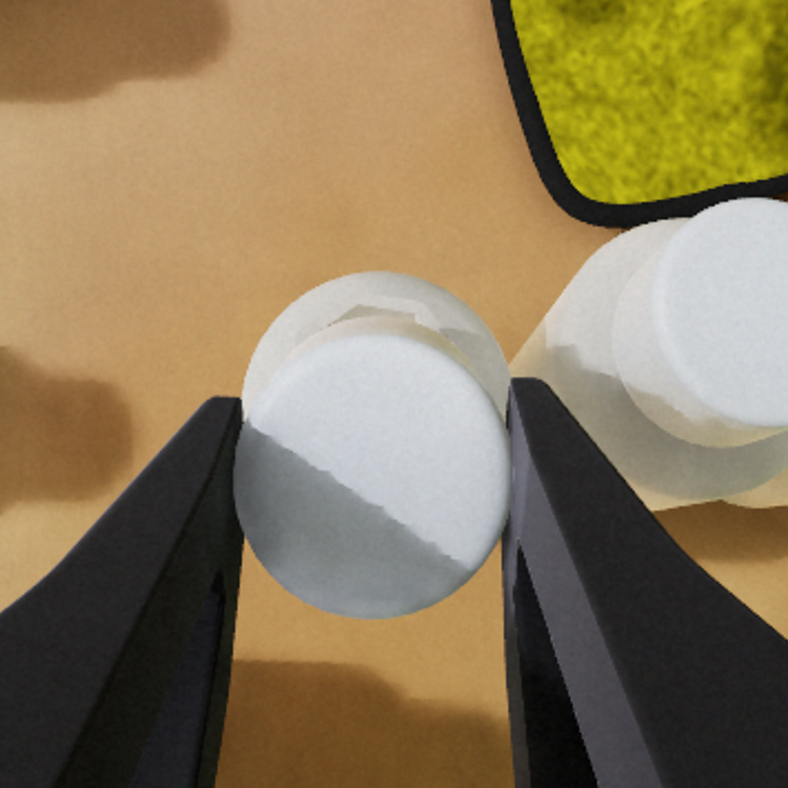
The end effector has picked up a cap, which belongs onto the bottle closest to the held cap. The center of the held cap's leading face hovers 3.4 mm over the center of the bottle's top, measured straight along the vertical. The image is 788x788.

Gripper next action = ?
Tilt the cap's back end 13° toward the top of the picture, pivoting on its leading end. Shift the cap 0.0062 m toward the top of the picture. Then push it straight on.

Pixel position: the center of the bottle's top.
[375, 379]

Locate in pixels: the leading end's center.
[376, 436]

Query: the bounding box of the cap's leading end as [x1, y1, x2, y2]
[256, 316, 495, 557]

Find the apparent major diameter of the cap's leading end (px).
243 px

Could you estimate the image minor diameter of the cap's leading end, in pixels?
237 px

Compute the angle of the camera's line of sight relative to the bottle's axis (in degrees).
6°

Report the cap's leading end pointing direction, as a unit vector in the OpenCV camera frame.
[-0.05, 0.06, 1.00]

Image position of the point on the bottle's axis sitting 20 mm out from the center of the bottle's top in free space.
[373, 357]

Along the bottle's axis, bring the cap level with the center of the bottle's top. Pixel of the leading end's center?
[376, 438]

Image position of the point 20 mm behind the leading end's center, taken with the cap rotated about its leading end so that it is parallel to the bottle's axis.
[374, 422]
